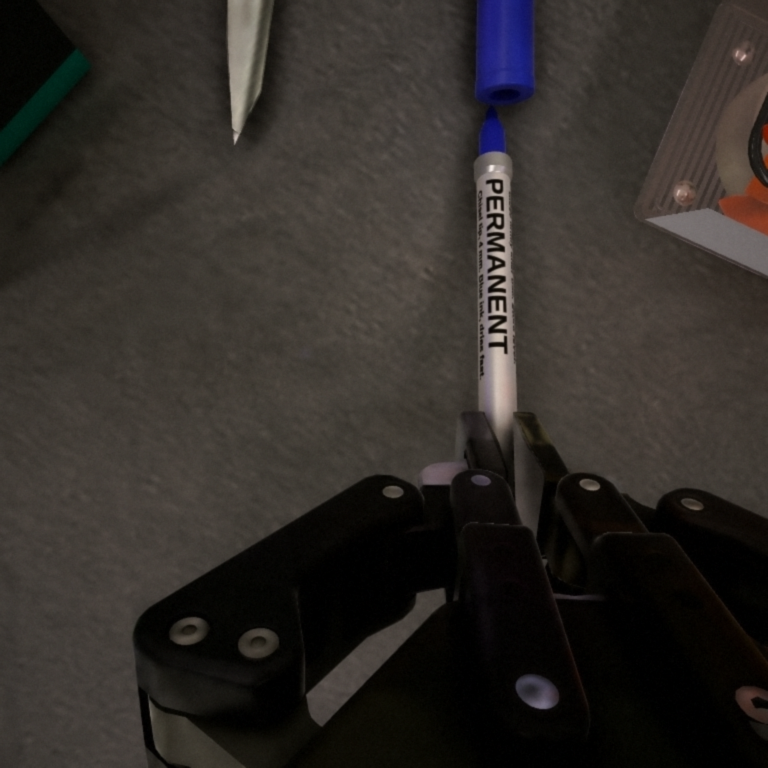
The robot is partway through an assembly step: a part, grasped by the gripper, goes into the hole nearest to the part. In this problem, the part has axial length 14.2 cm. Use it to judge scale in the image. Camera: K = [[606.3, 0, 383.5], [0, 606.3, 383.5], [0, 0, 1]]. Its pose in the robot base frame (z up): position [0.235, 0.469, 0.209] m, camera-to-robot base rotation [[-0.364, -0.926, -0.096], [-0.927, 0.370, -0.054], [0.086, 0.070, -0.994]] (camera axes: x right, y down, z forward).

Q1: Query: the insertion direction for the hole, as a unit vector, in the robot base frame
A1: [0.93, -0.36, 0.03]
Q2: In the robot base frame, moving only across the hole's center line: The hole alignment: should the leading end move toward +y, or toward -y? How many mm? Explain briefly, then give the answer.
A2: Move to the right ≈ 4.2 mm, along [-0.35, -0.90, 0.26]
Move away from the viewer ≈ -4.0 mm, along [-0.07, -0.26, -0.96]
y: 4.2 × -0.9 + -4.0 × -0.26 = -2.7 mm
=> -y, 2.7 mm
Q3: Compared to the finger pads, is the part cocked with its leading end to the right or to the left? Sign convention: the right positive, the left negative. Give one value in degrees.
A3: 0
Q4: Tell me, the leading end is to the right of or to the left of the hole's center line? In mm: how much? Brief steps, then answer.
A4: Leading end at [491, 107], hole at [504, 95]
Gap along the axis ≈ 2.1 mm
Pushed straight in, it lands at [491, 100]
Its miss has a component of 13.2 px to the left
Scale that way ≈ 3.1 px/mm
Offset = 13.2 / 3.1 = 4.3 mm
=> left, 4.3 mm
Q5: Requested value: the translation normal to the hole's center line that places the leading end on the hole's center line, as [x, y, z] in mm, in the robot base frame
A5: [-1.2, -2.8, 5.0]
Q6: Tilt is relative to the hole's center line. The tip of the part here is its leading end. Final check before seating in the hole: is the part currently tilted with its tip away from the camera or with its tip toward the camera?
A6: It is tilted with its tip 24° away from the camera.
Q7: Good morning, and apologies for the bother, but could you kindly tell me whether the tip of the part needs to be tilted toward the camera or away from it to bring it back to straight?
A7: Toward
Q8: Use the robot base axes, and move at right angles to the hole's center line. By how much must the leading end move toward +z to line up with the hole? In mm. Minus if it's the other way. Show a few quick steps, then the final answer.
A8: Move to the right ≈ 4.2 mm, along [-0.35, -0.90, 0.26]
Move away from the viewer ≈ -4.0 mm, along [-0.07, -0.26, -0.96]
z: 4.2 × 0.26 + -4.0 × -0.96 = 4.9 mm
=> 4.9
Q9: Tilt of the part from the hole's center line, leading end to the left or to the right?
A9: left
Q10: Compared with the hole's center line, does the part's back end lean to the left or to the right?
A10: right
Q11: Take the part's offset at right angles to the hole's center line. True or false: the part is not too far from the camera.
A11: False
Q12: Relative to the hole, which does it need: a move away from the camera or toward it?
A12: toward
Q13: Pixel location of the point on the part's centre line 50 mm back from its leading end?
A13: [493, 237]
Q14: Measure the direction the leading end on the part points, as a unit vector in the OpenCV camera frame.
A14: [0.04, -0.95, 0.32]
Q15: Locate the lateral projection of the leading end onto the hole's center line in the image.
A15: [504, 101]
